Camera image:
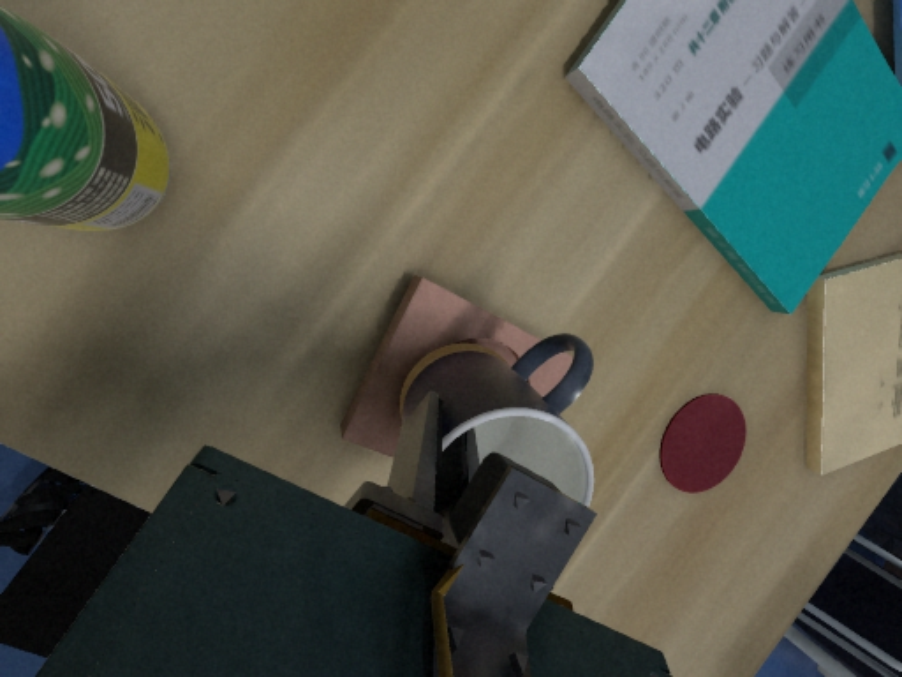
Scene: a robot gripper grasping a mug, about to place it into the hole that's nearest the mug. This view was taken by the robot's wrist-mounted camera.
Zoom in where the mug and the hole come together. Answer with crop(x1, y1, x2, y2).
crop(310, 220, 600, 510)
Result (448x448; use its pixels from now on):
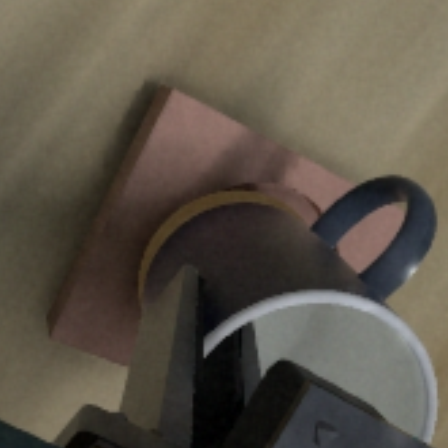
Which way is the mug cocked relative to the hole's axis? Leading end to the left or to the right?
right
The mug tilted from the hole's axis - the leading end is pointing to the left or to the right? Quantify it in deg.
right, 6 degrees
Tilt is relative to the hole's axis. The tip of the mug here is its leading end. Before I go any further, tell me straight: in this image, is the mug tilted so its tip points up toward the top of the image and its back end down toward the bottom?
Yes
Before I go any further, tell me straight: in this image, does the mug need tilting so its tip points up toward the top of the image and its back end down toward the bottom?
No
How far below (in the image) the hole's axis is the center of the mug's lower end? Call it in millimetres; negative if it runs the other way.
0.1
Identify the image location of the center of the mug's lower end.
(232, 280)
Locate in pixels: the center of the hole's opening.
(255, 272)
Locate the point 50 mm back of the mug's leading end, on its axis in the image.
(260, 337)
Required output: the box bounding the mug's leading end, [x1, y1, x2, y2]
[138, 190, 321, 365]
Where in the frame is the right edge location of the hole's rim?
(339, 265)
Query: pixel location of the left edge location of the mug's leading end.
(138, 285)
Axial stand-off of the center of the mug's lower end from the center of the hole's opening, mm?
Unclear from this far: roughly 2 to 32 mm. A closer look would settle it.
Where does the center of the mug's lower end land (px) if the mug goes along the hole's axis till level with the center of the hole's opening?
(227, 275)
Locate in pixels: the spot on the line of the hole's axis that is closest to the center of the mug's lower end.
(260, 277)
